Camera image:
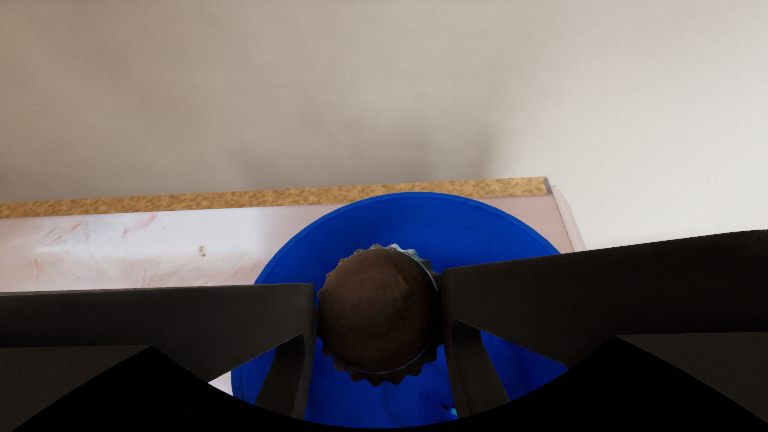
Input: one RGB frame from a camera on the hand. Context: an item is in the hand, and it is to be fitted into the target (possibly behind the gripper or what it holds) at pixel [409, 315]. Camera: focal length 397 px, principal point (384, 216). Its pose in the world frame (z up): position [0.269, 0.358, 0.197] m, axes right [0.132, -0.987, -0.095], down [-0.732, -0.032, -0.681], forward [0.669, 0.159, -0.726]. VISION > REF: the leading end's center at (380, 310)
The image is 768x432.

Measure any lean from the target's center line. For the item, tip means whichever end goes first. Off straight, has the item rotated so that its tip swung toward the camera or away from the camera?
Away from the camera
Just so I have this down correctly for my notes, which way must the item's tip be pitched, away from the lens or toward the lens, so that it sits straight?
Toward
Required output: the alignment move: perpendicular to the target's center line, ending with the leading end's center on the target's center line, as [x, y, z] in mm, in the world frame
[5.5, -5.8, 0.0]
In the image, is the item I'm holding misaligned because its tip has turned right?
Yes
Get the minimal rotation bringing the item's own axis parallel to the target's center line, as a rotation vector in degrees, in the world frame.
[4, 19, 0]
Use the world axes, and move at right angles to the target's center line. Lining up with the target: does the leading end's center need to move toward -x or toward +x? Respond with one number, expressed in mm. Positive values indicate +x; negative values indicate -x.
5
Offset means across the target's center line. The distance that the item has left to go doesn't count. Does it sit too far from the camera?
No.
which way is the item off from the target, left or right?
left
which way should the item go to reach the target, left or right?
right
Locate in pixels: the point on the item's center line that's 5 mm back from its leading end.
(376, 305)
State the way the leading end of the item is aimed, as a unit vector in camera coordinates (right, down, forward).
[0.20, 0.40, 0.90]
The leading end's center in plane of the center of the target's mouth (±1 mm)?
no
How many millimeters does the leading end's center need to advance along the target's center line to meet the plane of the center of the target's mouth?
11 mm
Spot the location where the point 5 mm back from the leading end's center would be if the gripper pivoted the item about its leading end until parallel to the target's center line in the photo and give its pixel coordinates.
(378, 298)
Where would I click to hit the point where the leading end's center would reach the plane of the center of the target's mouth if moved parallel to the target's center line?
(385, 332)
